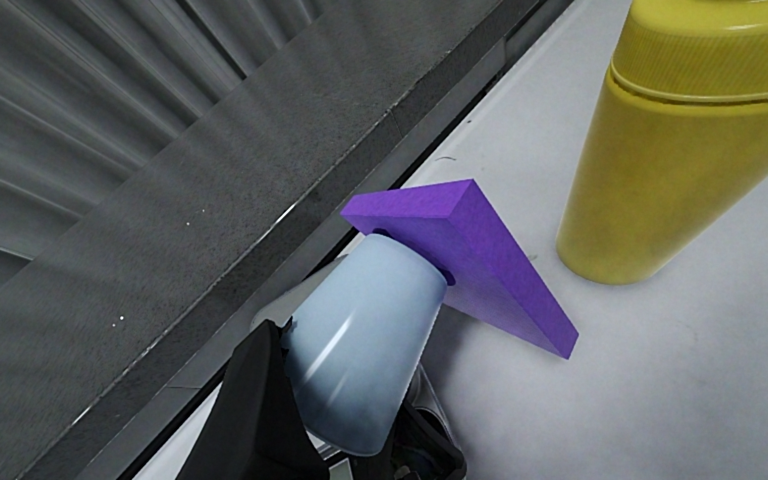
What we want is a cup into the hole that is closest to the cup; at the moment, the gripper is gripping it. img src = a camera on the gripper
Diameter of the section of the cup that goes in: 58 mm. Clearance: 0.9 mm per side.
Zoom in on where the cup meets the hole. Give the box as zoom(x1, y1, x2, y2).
zoom(260, 160, 530, 430)
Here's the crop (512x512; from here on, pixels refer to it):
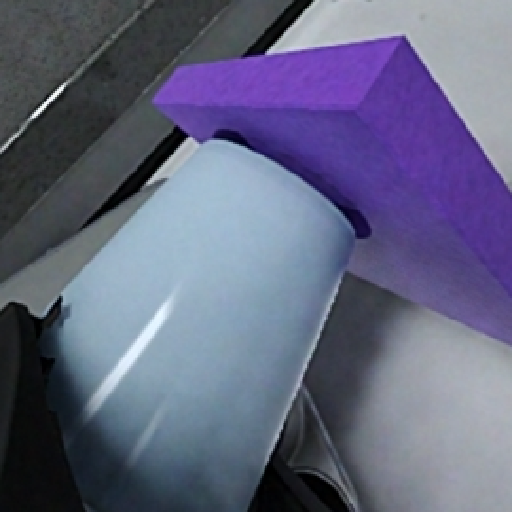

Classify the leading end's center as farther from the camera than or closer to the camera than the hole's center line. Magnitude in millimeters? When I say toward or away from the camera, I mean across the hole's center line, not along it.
Unclear from this view: probably between 10 mm closer and 2 mm farther. I'd look again from closer, or from another side.
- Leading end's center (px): [278, 191]
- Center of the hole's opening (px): [287, 186]
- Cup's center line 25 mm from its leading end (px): [233, 259]
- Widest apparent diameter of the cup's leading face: 179 px
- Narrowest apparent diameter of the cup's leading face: 42 px
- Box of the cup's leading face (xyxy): [206, 136, 357, 241]
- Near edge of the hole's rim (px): [302, 164]
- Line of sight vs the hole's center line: 76°
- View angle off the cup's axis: 77°
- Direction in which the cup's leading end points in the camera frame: [0.56, -0.79, 0.25]
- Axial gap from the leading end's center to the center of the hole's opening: 5 mm
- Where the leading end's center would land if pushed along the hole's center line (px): [286, 179]
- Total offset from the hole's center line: 7 mm
